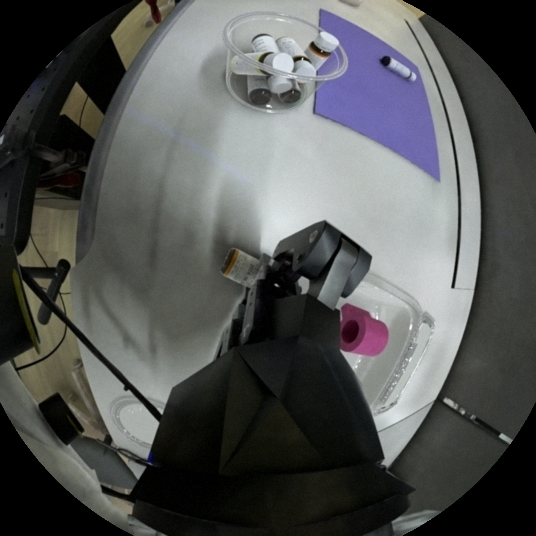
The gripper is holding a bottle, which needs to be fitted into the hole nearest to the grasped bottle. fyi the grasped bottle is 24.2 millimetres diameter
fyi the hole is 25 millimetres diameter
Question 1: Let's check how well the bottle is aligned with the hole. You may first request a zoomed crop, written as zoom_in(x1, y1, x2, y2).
zoom_in(210, 230, 430, 450)
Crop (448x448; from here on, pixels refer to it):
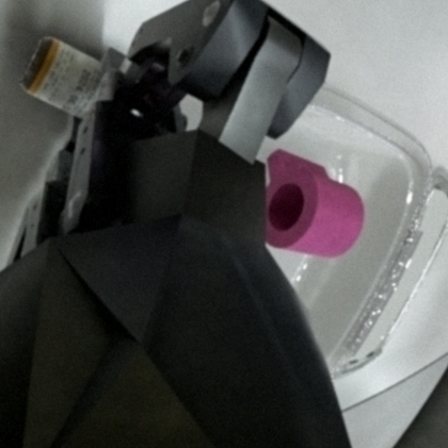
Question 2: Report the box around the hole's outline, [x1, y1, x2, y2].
[268, 183, 303, 231]
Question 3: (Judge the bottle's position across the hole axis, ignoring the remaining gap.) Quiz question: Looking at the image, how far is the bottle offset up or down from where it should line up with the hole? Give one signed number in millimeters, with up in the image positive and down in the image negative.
+16.3 mm
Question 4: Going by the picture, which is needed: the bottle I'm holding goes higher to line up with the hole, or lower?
lower
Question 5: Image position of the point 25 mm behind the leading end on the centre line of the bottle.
(127, 108)
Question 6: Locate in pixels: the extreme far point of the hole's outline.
(270, 201)
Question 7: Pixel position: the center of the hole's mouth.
(285, 206)
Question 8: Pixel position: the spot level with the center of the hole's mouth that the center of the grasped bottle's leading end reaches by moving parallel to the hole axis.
(285, 173)
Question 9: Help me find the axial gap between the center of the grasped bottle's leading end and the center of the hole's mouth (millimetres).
69.4 mm
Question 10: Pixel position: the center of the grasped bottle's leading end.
(175, 132)
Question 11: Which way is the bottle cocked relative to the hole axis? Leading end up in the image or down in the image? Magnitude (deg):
Down, 5°
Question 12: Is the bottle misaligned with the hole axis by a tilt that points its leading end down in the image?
Yes
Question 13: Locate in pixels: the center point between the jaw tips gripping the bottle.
(108, 89)
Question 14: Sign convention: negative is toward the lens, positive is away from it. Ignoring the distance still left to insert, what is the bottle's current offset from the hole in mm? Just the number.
8.7
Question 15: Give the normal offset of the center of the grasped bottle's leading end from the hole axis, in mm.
18.4 mm
